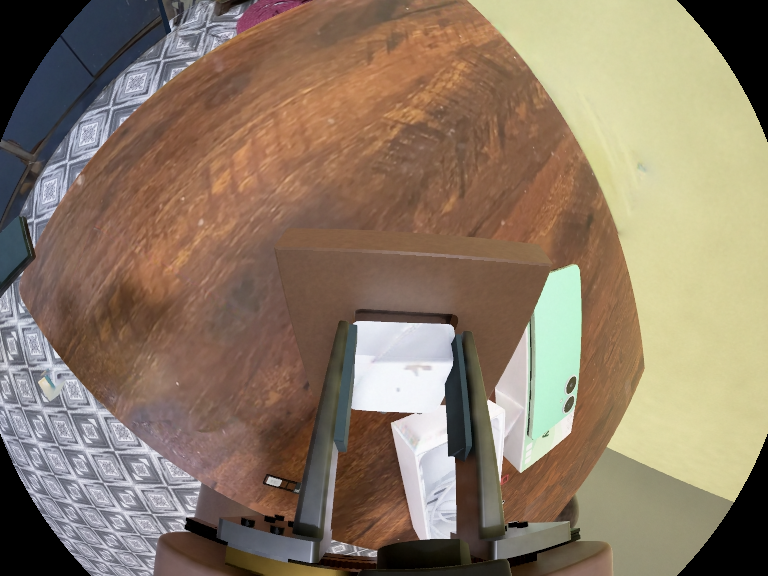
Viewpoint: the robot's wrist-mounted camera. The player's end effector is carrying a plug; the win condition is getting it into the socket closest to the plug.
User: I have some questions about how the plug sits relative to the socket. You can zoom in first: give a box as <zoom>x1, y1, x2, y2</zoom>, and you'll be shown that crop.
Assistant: <zoom>280, 270, 480, 470</zoom>
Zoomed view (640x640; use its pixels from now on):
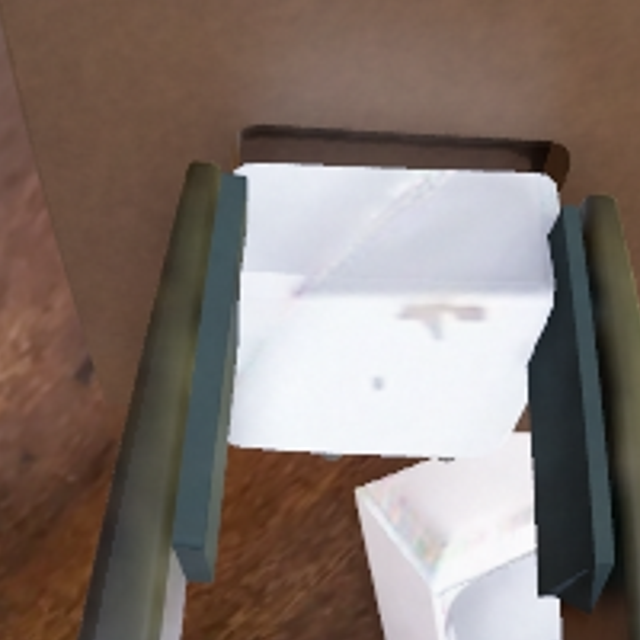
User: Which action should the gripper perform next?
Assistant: It's lined up and straight, so guide it straight in.
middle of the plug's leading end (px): (379, 261)
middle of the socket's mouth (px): (383, 246)
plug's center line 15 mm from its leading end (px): (376, 345)
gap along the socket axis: 2.8 mm
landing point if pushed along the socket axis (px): (379, 247)
